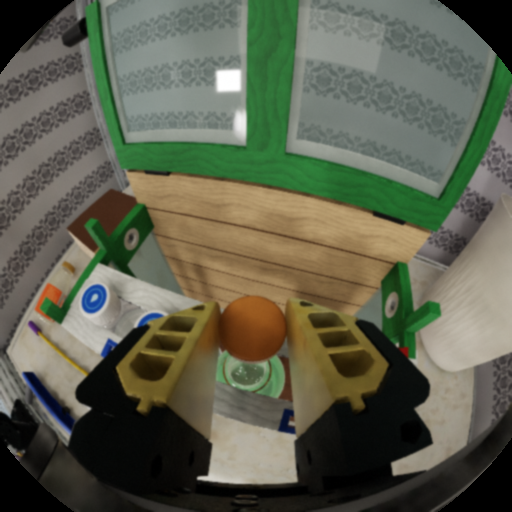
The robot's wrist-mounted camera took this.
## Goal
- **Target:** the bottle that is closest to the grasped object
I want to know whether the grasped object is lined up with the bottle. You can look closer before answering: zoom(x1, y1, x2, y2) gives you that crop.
zoom(200, 290, 320, 410)
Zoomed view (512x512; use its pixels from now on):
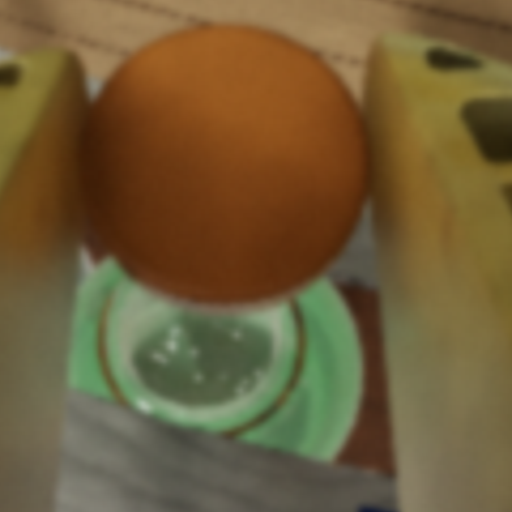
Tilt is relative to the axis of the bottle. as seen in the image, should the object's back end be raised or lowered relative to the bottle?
it should be raised.
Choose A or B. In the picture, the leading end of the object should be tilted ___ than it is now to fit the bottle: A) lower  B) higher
A
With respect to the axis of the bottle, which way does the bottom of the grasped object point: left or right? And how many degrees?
right, 1 deg
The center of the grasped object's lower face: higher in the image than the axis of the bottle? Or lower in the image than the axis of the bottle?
higher
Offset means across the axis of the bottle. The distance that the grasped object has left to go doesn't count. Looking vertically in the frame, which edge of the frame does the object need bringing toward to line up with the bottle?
The bottom edge
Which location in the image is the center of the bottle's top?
(199, 328)
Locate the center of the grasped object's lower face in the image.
(225, 182)
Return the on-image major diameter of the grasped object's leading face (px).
271 px
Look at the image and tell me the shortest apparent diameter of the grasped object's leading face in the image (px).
258 px
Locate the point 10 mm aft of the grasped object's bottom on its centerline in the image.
(224, 162)
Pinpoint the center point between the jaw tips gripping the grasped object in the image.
(225, 80)
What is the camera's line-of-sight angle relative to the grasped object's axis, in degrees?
12 deg
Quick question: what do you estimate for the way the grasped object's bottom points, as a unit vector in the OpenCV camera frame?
[0.00, 0.53, 0.85]
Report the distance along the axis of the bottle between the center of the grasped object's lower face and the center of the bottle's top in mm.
Hard to tell from nearly end-on: roughly 22 to 36 mm. A side view would help.
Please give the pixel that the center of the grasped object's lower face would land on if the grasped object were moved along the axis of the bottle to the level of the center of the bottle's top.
(223, 237)
